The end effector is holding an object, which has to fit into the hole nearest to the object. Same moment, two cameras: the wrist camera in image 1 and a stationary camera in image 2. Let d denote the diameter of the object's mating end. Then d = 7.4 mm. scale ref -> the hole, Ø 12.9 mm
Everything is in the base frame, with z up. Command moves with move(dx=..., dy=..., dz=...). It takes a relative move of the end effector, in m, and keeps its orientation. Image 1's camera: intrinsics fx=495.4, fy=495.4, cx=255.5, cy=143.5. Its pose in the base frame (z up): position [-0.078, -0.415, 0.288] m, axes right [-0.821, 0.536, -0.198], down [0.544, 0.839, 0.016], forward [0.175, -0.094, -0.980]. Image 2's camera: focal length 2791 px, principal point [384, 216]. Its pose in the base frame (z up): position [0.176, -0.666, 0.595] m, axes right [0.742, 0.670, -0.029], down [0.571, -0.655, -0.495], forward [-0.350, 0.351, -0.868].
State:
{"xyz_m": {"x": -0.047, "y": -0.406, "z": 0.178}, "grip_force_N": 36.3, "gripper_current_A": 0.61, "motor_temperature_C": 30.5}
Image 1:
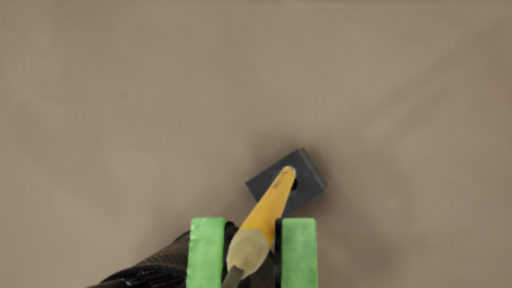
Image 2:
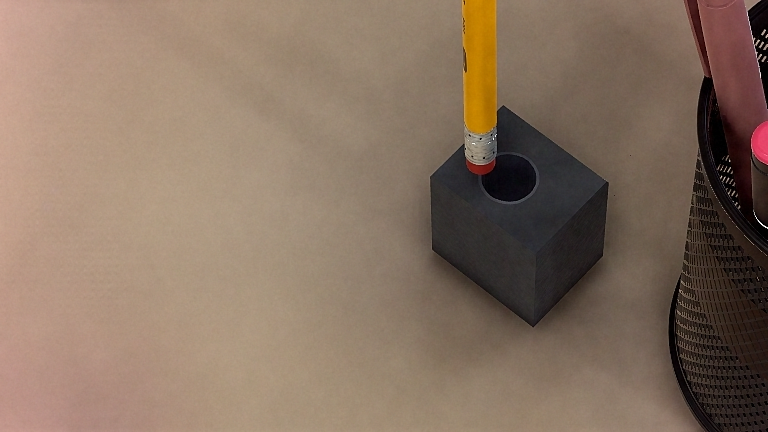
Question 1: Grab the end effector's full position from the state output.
{"x": -0.047, "y": -0.406, "z": 0.178}
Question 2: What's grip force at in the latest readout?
36.3 N
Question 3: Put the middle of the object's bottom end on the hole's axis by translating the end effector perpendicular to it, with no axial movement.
move(dx=0.005, dy=0.004, dz=0.000)
